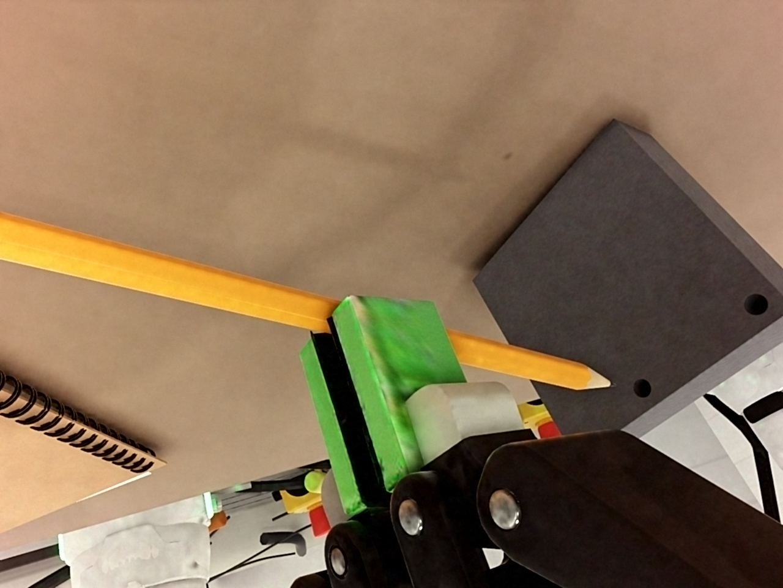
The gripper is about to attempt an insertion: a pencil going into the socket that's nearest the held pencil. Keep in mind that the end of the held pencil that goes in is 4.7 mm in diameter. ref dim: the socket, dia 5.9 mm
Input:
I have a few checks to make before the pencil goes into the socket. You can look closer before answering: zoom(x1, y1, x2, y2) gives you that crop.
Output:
zoom(530, 260, 730, 460)
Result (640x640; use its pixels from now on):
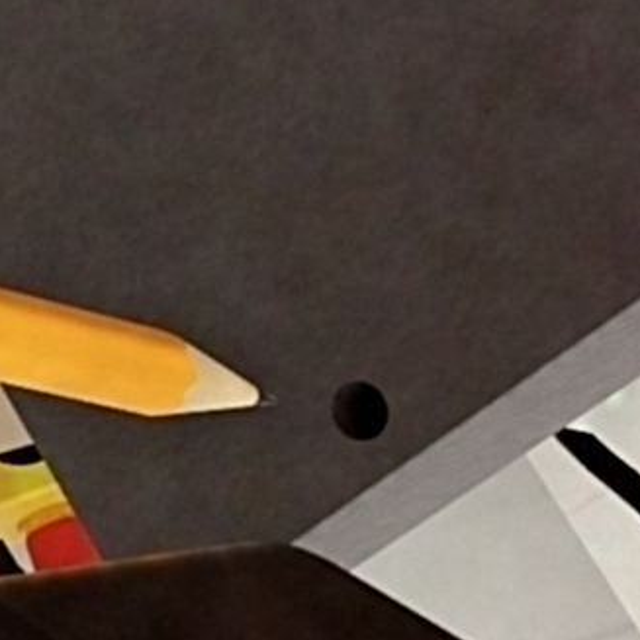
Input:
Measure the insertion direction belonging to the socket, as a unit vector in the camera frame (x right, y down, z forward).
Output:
[0.79, 0.06, 0.61]
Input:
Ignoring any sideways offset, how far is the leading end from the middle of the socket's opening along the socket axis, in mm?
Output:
21.1 mm
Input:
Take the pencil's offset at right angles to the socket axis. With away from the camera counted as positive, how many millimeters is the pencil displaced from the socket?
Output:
-4.1 mm
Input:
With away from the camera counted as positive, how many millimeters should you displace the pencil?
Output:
4.1 mm
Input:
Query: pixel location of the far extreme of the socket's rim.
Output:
(331, 412)
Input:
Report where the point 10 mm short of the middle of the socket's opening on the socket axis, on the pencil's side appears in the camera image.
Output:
(305, 414)
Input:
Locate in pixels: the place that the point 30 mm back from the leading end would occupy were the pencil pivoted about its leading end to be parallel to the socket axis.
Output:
(74, 414)
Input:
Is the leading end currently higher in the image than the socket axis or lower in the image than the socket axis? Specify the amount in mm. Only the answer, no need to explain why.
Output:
Higher, 1.3 mm
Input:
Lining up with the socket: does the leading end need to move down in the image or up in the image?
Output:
Down
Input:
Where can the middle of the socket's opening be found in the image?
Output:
(359, 410)
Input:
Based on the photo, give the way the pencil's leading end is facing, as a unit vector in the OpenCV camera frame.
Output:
[0.84, 0.24, 0.49]
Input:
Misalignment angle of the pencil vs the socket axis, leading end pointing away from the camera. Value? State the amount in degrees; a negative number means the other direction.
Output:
-5
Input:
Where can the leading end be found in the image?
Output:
(278, 402)
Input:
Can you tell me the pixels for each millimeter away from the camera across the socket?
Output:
9.5
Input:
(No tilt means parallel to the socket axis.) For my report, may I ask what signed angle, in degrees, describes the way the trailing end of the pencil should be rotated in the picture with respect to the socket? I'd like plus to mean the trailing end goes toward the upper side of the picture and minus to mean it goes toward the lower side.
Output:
-11°
